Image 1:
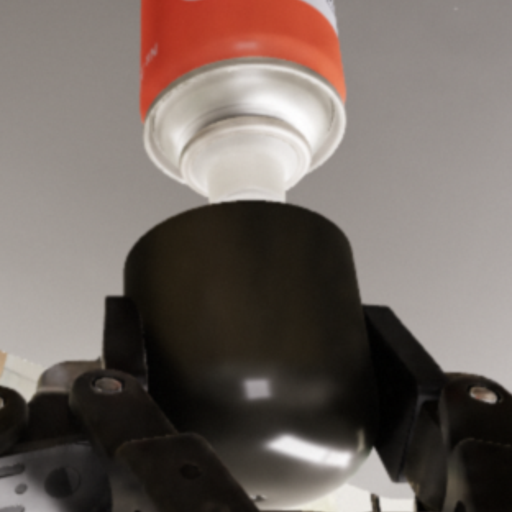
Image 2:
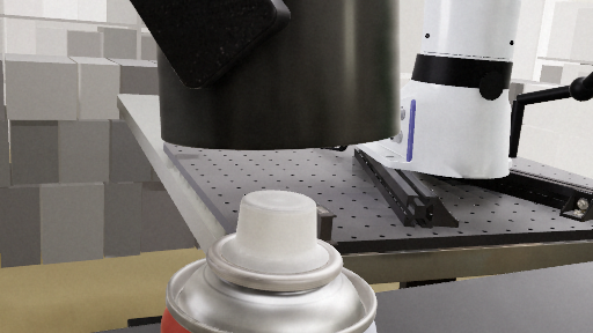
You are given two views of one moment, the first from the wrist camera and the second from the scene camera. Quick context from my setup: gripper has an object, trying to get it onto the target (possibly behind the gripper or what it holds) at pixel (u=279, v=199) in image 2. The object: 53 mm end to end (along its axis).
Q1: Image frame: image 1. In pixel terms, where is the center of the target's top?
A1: (247, 211)

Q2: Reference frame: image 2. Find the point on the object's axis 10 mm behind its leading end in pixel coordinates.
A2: (280, 87)

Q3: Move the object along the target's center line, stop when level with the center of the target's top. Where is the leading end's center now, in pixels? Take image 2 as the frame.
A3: (276, 203)

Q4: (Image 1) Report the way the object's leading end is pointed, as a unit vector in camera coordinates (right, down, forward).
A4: [0.00, -0.84, 0.54]

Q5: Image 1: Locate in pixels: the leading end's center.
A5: (236, 272)

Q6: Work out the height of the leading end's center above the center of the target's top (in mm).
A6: 16.3

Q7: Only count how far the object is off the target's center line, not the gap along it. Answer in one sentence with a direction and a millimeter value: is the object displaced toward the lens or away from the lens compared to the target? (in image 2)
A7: It is displaced 3.4 mm toward the lens.

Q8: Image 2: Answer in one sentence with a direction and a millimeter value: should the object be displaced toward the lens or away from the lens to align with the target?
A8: It should be displaced 3.4 mm away from the lens.

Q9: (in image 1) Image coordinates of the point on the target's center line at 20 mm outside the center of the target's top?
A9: (252, 286)

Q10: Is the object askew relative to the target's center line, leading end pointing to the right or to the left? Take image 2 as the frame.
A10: Right

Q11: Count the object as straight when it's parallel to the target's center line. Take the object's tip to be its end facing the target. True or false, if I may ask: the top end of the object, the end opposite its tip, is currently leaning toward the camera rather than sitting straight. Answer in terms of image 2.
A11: False

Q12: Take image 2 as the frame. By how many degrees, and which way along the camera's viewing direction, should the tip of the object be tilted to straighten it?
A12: 3° away from the camera

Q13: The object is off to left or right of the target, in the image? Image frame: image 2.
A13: Left

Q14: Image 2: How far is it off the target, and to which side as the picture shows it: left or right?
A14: 0.6 mm to the left

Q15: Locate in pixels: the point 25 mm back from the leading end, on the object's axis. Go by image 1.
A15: (245, 368)

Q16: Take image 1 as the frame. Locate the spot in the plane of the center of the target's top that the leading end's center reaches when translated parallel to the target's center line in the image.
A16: (233, 212)

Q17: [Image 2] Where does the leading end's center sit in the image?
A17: (281, 132)

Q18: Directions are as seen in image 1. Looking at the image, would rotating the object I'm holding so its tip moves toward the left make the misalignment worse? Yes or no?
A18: Yes

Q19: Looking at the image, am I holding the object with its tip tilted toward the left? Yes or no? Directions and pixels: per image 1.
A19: Yes
